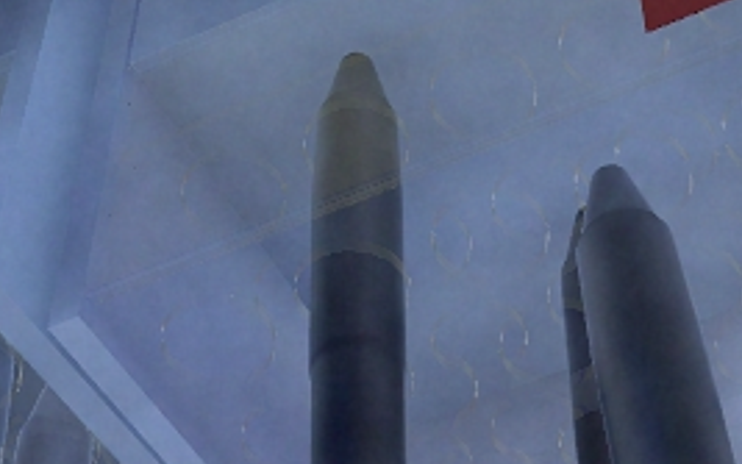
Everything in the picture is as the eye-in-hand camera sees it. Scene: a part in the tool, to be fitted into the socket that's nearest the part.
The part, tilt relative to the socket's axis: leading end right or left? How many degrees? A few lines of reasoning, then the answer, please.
Leading end at [608, 174]
30 mm back along its center line: [649, 357]
If it were straight, that would be at [631, 359]
The difference has a component of 18.1 px right
At about 10.62 px/mm, that's 18.1 / 10.62 = 1.7 mm
Its back end leans asin(1.7 / 30) = 3° that way, so its leading end points left
Answer: 3° left

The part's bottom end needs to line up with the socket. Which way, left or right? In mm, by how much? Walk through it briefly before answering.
Leading end at [608, 174], socket at [634, 185]
Gap along the axis ≈ 3.7 mm
Pushed straight in, it lands at [606, 153]
Its miss has a component of 23.8 px left
Scale that way ≈ 9.26 px/mm
Offset = 23.8 / 9.26 = 2.6 mm
Answer: 2.6 mm right

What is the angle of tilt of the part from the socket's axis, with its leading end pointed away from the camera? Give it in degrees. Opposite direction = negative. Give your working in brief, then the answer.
If it were straight, the part would be seen about 35° from end-on
It's seen about 35° from end-on
Its back end leans 35 - 35 = 0°
Answer: 0

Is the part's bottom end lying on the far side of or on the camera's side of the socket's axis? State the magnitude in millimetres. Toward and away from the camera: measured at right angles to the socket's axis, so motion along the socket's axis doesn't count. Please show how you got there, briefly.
Leading end at [608, 174], socket at [634, 185]
Gap along the axis ≈ 3.7 mm
Pushed straight in, it lands at [606, 153]
Its miss has a component of 35.0 px towards the camera
Scale that way ≈ 7.71 px/mm
Offset = 35.0 / 7.71 = 4.5 mm
Answer: 4.5 mm to the camera's side

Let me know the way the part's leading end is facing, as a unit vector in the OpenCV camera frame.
[-0.15, -0.70, 0.70]
